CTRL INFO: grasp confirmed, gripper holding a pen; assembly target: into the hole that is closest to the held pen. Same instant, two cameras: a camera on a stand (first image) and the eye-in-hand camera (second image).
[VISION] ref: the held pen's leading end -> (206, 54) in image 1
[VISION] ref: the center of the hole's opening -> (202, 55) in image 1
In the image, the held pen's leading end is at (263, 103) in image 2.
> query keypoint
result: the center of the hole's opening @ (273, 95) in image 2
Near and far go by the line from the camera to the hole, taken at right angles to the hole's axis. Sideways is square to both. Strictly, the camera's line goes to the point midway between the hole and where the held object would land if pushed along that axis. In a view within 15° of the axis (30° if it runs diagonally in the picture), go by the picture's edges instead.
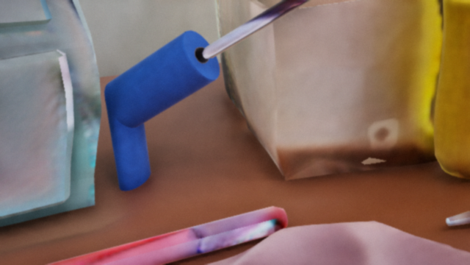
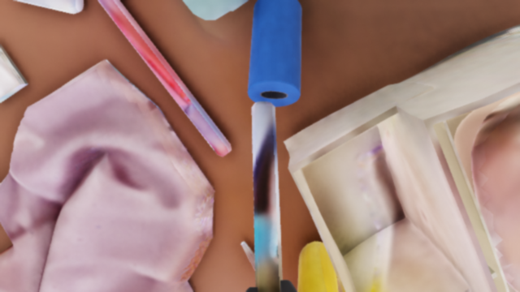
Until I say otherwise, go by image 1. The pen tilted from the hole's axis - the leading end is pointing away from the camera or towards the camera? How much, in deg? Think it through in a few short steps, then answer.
Leading end at (206, 54)
30 mm back along its center line: (276, 10)
If it were straight, that would be at (274, 11)
The difference has a component of 2.3 px away from the camera
At about 1.0 px/mm, that's 2.3 / 1.0 = 2.3 mm
Its rear end leans asin(2.3 / 30) = 4° that way, so its leading end points towards the camera
So: 4° towards
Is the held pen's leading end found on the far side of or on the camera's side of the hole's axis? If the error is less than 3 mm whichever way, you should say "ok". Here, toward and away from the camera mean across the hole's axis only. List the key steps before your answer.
Image 1: leading end at (206, 54), hole at (202, 55)
Image 2: leading end at (263, 103), hole at (273, 95)
Let g be the gap along the axis, d the offset away from image 1's camera, and s the offset downward in image 1
s ≈ 0.6 mm
In image 1 it looks 1.2 mm out along the axis: 0.89 g + 0.45 d = 1.2
In image 2 it looks -4.0 mm across the axis (right is positive): 1.0 d - 0.05 s = -4.0
Solving: g = 3.4 mm, d = -4.0 mm
So: Camera's side
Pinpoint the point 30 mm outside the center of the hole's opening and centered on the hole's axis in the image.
(269, 12)
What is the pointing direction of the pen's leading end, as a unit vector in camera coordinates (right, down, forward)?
[-0.81, 0.44, 0.39]
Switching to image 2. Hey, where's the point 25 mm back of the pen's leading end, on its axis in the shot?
(265, 165)
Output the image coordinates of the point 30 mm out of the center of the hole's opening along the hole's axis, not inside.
(270, 170)
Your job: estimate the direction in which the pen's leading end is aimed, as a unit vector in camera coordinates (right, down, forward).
[-0.02, -0.94, 0.33]
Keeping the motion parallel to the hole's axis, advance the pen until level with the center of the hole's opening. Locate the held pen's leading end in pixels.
(263, 95)
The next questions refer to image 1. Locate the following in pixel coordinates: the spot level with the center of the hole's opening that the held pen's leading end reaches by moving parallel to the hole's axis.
(198, 59)
